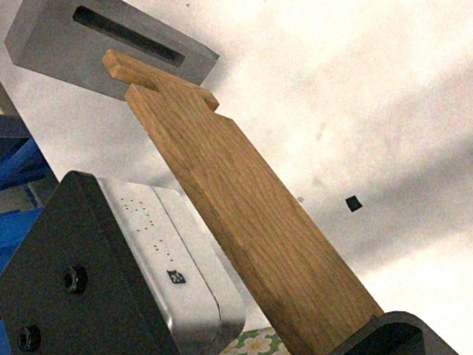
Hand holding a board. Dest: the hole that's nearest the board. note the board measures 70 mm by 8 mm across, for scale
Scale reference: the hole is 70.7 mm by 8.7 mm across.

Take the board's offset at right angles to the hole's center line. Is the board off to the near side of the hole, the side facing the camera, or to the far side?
far

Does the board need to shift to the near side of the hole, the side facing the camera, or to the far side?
near

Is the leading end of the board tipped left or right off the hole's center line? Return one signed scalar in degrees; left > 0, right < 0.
1.9

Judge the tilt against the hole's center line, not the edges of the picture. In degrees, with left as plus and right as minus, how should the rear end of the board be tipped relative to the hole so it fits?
+1.9°

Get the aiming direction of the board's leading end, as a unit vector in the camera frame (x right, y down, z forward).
[-0.53, -0.74, 0.42]

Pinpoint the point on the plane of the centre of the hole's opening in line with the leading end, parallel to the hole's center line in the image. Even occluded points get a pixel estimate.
[137, 41]

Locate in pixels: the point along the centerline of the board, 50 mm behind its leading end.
[208, 141]

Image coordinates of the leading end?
[160, 76]

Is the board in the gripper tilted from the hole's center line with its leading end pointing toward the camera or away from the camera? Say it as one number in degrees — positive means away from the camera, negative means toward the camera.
-3.1

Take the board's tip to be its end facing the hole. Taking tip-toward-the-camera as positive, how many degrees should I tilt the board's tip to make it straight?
-3.1 degrees

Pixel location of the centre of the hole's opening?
[134, 40]

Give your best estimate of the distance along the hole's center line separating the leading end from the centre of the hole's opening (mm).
32.9 mm

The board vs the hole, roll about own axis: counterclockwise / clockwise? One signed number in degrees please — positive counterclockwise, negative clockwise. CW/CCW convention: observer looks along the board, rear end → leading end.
-1.0

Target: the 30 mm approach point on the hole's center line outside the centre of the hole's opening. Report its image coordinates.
[155, 72]
